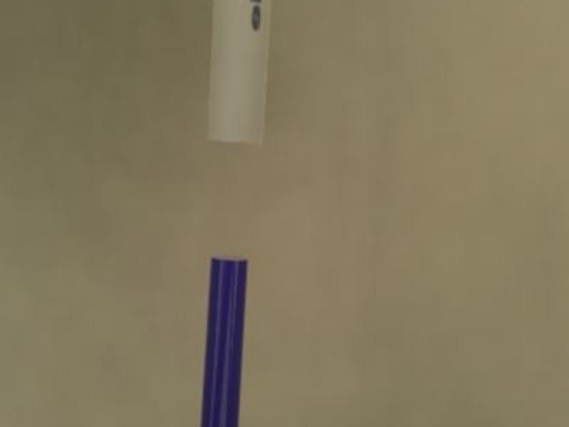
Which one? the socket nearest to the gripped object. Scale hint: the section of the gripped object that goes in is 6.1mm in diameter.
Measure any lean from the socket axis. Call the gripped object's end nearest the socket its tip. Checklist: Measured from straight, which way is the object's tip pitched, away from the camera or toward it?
The tip is pitched 5° away from the camera.
